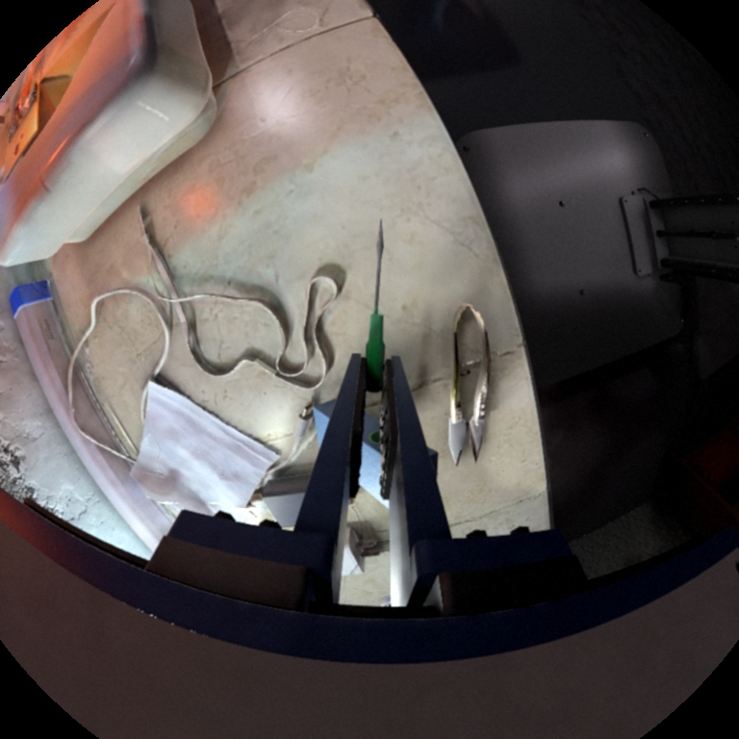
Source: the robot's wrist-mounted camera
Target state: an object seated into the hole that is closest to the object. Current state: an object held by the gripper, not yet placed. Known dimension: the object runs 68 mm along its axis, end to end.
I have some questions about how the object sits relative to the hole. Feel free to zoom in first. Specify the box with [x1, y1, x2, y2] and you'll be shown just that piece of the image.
[300, 320, 470, 490]
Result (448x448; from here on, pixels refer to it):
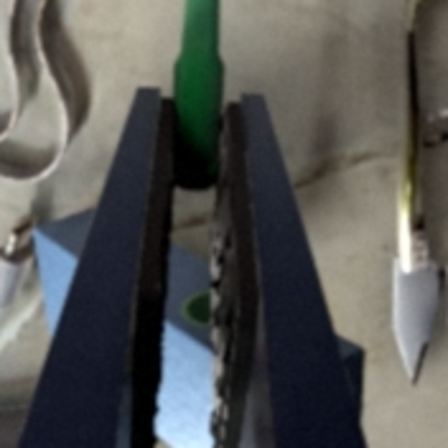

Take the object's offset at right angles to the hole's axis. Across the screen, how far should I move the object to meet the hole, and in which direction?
2.6 mm to the right

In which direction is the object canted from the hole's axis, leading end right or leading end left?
Left

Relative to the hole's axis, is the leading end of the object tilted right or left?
Left

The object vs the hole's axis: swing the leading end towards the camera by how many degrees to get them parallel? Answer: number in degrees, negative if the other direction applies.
-1

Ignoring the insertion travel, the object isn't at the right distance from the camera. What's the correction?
Move it farther from the camera.

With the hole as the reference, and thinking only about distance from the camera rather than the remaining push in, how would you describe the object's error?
Closer to the camera than the target
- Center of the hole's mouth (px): (218, 307)
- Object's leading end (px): (193, 185)
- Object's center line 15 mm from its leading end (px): (198, 91)
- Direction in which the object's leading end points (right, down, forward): [-0.04, 0.95, 0.31]
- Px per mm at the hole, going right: 5.7
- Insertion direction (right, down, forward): [0.07, 0.94, 0.33]
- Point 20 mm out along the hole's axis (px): (211, 204)
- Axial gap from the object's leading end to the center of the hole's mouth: 26.0 mm
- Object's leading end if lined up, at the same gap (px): (209, 170)
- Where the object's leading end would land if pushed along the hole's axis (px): (203, 326)
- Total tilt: 7 deg
